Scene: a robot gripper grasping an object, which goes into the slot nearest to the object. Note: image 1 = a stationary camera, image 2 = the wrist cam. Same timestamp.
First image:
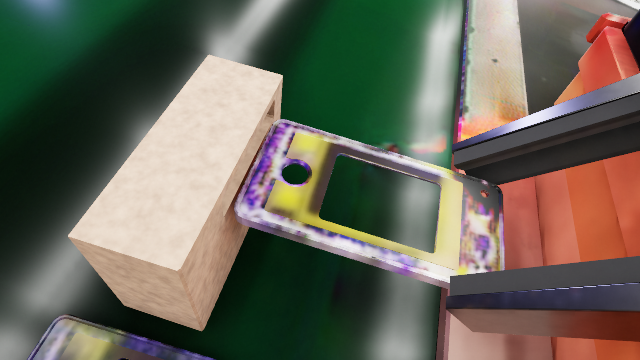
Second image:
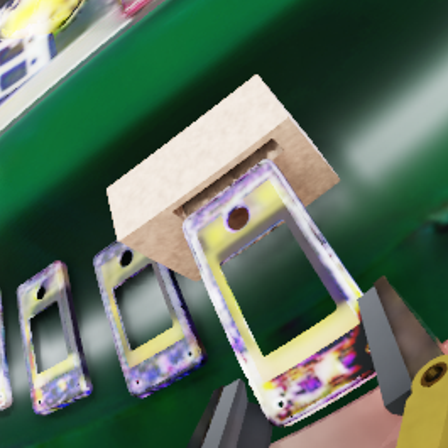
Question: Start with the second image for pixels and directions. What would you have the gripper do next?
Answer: Move the object 3 mm to the right and 3 mm toward the viewer. Then push it straight in.
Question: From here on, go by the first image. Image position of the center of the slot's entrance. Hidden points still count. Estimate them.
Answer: (251, 153)
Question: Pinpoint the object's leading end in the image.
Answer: (254, 164)
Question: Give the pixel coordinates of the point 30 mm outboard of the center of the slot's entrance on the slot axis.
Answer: (320, 173)
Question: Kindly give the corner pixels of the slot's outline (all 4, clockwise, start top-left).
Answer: (274, 98), (274, 117), (223, 217), (221, 200)
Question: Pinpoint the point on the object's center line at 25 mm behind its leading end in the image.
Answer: (312, 182)
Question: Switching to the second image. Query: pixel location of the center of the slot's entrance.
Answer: (227, 182)
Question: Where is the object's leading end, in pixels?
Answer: (226, 192)
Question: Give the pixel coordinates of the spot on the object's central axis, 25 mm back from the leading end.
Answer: (247, 233)
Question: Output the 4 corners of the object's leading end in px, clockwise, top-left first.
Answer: (181, 220), (265, 156), (272, 162), (189, 225)
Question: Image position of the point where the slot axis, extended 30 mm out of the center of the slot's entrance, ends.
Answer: (252, 230)
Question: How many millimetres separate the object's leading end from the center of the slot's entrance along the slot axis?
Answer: 3 mm
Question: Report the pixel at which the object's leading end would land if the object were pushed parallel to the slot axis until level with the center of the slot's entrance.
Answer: (224, 188)
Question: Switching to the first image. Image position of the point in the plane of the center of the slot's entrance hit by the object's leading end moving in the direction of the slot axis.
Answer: (248, 162)
